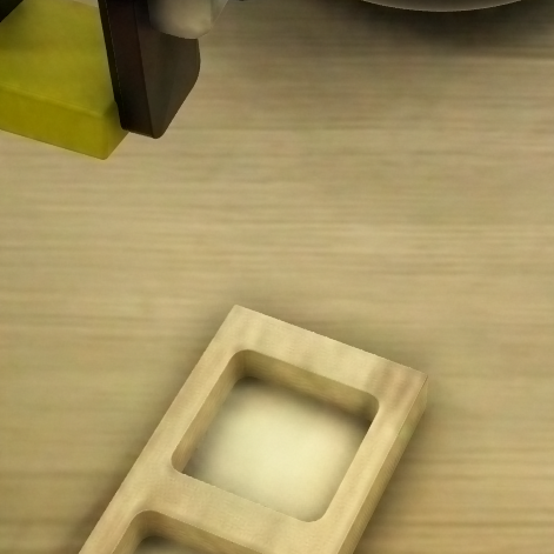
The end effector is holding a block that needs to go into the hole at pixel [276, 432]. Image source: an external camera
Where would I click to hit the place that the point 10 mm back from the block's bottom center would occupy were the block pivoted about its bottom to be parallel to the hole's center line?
(62, 57)
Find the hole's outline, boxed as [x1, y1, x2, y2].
[164, 344, 384, 526]
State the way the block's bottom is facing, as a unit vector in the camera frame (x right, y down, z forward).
[-0.09, 0.73, 0.68]
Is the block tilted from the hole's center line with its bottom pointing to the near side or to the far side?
Near side
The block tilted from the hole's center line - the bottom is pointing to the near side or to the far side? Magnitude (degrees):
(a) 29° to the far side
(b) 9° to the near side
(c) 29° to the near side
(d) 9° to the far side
b
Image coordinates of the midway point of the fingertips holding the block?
(74, 83)
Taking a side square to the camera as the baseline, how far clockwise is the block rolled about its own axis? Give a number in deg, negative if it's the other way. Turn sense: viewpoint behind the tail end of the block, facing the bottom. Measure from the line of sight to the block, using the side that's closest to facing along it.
30
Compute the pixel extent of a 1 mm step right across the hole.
4.2
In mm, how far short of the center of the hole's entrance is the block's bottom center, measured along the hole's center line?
101.0 mm
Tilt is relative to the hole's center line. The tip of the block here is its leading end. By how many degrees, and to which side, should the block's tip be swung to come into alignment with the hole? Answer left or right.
5 degrees, right
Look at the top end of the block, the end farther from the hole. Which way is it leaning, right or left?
Right
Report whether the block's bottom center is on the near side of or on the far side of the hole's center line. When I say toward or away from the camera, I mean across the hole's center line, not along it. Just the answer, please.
Far side
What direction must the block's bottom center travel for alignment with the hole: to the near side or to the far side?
Near side
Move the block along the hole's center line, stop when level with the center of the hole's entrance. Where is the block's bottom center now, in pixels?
(126, 394)
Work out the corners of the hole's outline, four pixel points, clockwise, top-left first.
(238, 344), (384, 399), (317, 526), (164, 466)
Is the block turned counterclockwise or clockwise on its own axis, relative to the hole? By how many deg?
3° counterclockwise
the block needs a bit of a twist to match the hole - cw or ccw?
cw
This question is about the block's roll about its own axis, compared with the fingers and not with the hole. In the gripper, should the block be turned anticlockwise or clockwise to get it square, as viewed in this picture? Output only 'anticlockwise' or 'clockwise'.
clockwise
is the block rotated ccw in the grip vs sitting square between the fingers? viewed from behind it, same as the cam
yes
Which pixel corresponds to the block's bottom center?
(70, 96)
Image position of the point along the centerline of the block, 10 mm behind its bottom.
(67, 52)
